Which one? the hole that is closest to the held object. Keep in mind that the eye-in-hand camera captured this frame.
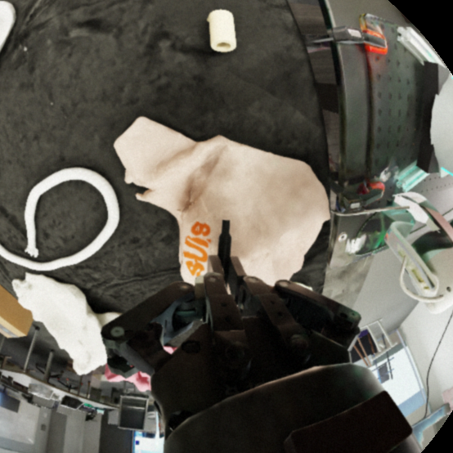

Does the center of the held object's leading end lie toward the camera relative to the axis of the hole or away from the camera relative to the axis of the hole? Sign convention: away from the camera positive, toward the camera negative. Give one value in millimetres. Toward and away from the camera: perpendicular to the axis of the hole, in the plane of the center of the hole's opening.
-6.3
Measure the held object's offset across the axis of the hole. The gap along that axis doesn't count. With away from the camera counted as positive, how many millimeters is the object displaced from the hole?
-6.3 mm
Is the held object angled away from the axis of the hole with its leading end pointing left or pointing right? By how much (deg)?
Right, 1°
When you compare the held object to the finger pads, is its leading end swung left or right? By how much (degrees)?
Right, 1°
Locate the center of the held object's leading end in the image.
[226, 219]
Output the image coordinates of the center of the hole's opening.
[223, 46]
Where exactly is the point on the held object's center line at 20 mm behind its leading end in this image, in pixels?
[224, 245]
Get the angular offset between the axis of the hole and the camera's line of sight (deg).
57°
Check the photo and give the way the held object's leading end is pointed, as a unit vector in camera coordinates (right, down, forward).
[0.01, -0.96, -0.27]
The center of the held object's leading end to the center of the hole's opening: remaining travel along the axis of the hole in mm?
140.8 mm
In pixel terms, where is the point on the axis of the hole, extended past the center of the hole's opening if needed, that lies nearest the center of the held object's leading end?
[226, 217]
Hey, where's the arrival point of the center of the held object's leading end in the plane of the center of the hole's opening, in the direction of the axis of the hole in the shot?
[223, 42]
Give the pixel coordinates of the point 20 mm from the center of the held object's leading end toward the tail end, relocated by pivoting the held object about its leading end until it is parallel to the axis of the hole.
[224, 245]
